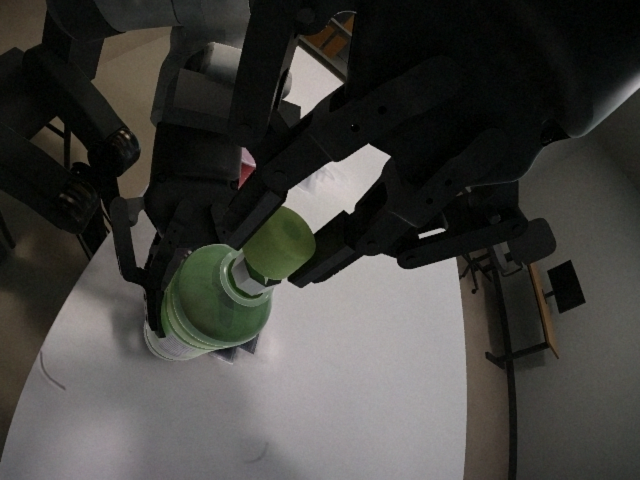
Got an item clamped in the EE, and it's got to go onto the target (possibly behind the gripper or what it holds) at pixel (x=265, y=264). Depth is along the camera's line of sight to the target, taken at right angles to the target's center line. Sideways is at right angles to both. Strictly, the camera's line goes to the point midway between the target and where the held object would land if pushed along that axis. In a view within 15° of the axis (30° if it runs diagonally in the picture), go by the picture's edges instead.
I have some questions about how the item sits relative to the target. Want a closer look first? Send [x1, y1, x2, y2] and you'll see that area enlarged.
[220, 200, 320, 300]
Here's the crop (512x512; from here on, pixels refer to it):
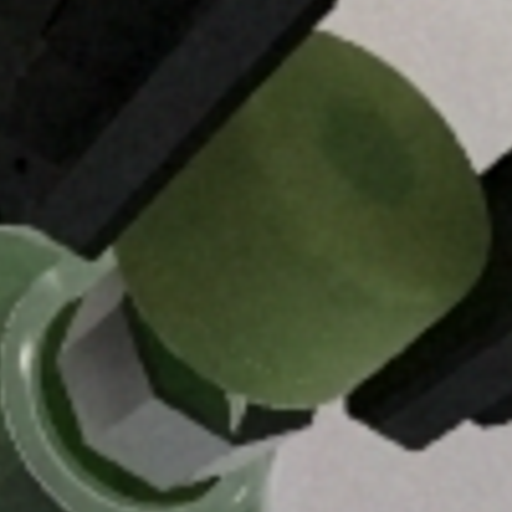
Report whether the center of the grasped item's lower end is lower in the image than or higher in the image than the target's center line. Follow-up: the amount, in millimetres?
3.8 mm higher
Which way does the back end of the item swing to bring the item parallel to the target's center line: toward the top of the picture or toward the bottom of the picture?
Down
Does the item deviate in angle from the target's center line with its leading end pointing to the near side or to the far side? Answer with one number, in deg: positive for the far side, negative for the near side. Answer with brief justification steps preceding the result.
If it were straight, the item would be seen about 40° from end-on
It's seen about 50° from end-on
Its back end leans 50 - 40 = 10° to the far side, so its leading end points to the near side
Answer: -10
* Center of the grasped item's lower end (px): (247, 265)
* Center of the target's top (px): (232, 328)
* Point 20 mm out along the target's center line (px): (349, 244)
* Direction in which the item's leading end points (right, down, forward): [-0.66, 0.54, 0.52]
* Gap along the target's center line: 9.1 mm
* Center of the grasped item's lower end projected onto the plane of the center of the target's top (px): (199, 303)
